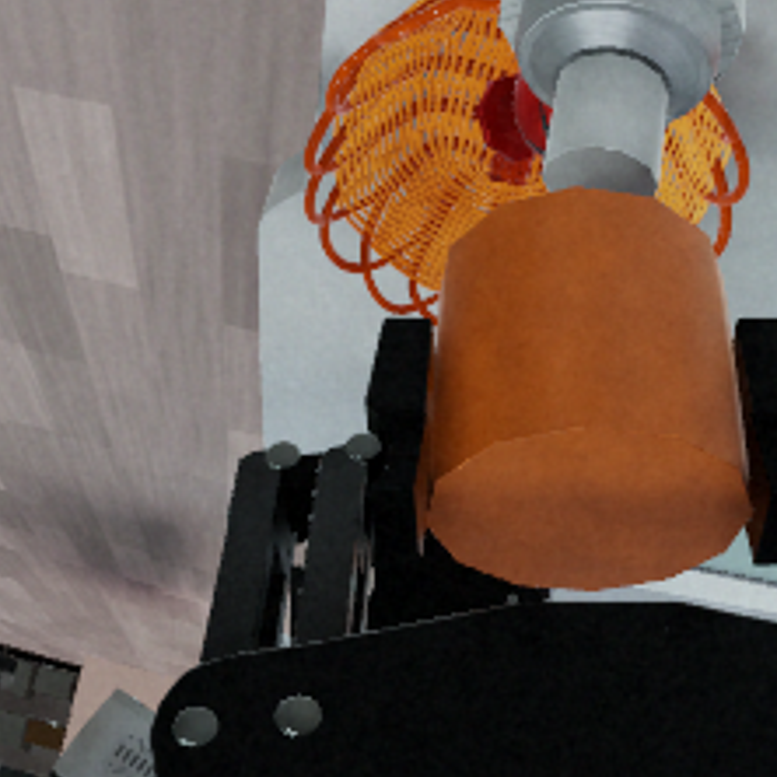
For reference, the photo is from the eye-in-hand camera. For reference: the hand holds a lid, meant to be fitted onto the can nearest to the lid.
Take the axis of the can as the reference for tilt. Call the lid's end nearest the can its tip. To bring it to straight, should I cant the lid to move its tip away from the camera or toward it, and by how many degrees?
Tip toward the camera, 11.2°

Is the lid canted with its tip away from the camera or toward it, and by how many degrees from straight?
Tip away from the camera, 11.2°

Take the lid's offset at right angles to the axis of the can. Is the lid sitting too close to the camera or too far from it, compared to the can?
Too far

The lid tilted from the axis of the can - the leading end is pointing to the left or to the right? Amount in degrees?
Left, 7.9°

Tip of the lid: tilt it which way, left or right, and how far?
7.9° to the right

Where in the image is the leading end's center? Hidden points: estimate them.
(581, 288)

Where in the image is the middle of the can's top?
(599, 183)

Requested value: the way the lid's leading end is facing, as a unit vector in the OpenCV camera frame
[0.04, -0.80, 0.60]

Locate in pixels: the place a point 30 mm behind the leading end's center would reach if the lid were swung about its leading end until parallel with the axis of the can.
(554, 473)
